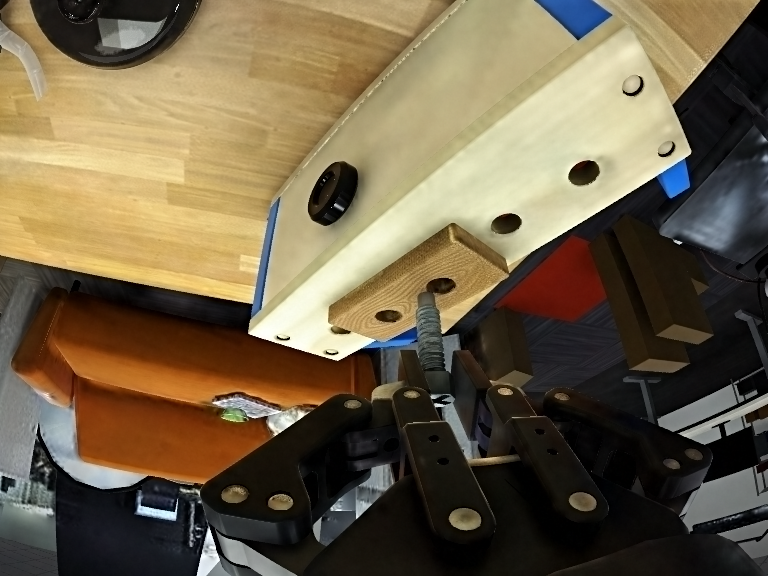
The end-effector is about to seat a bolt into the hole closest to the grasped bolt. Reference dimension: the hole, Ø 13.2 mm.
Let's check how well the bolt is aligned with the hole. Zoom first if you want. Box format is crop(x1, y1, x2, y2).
crop(360, 260, 480, 380)
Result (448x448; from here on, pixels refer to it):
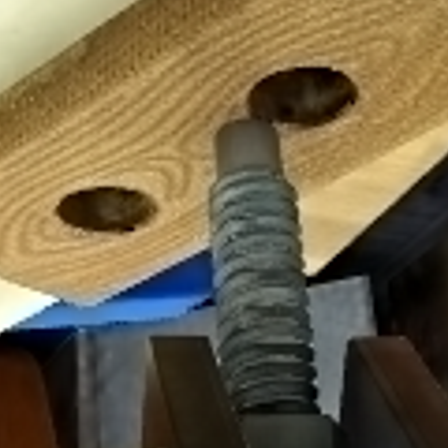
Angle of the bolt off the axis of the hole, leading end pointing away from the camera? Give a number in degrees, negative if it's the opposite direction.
3
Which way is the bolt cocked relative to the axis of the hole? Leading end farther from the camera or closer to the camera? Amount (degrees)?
farther, 3°
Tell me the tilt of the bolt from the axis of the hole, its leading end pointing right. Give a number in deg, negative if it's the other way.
0
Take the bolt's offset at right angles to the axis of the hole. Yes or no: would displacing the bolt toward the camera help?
Yes
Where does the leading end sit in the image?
x=246, y=134
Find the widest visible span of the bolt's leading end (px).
66 px
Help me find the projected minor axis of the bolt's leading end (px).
37 px
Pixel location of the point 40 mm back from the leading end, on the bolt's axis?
x=272, y=426
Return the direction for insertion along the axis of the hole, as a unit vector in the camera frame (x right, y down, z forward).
[-0.03, -0.84, 0.54]
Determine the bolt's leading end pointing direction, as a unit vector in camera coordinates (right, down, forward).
[-0.02, -0.81, 0.58]
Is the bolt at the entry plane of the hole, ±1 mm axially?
yes
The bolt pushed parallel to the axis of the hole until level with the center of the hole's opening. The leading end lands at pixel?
x=245, y=132
